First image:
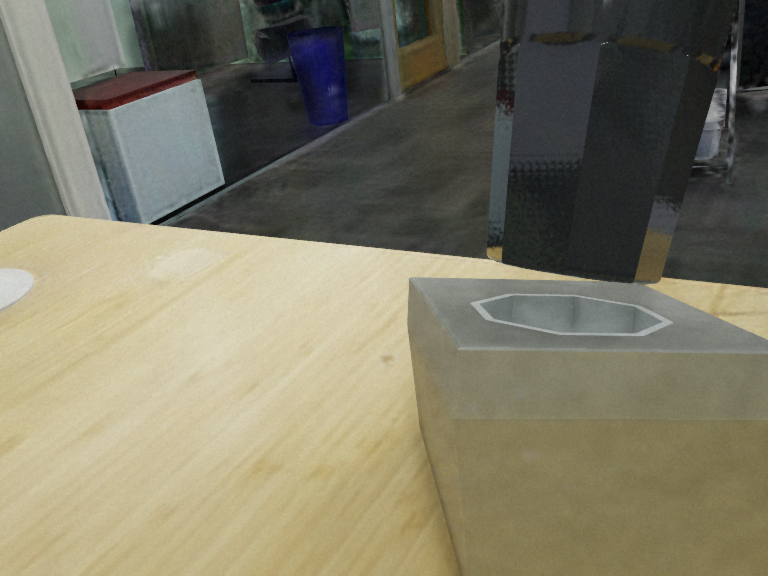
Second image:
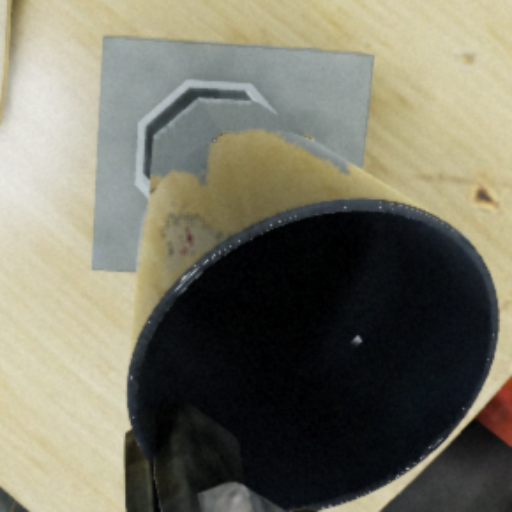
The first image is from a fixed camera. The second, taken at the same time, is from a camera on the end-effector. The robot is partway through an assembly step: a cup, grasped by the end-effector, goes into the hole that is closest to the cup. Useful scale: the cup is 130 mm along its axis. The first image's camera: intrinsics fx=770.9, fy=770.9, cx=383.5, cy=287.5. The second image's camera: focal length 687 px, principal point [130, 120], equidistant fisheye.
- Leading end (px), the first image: [570, 271]
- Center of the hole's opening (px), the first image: [568, 312]
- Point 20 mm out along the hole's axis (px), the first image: [573, 250]
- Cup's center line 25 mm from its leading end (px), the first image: [583, 192]
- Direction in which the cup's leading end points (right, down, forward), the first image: [-0.13, 0.98, 0.12]
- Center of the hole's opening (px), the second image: [213, 158]
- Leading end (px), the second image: [219, 165]
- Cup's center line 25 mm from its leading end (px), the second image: [232, 190]
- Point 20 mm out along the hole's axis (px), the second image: [220, 170]
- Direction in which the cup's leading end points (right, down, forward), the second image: [-0.05, -0.27, 0.96]
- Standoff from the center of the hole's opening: 13.3 mm
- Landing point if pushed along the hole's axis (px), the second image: [215, 157]
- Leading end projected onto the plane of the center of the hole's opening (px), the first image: [566, 312]

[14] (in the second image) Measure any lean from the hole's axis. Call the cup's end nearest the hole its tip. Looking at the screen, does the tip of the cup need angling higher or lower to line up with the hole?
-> Lower

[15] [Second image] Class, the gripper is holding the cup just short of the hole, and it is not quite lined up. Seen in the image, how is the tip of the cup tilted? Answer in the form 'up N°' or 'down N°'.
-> up 6°
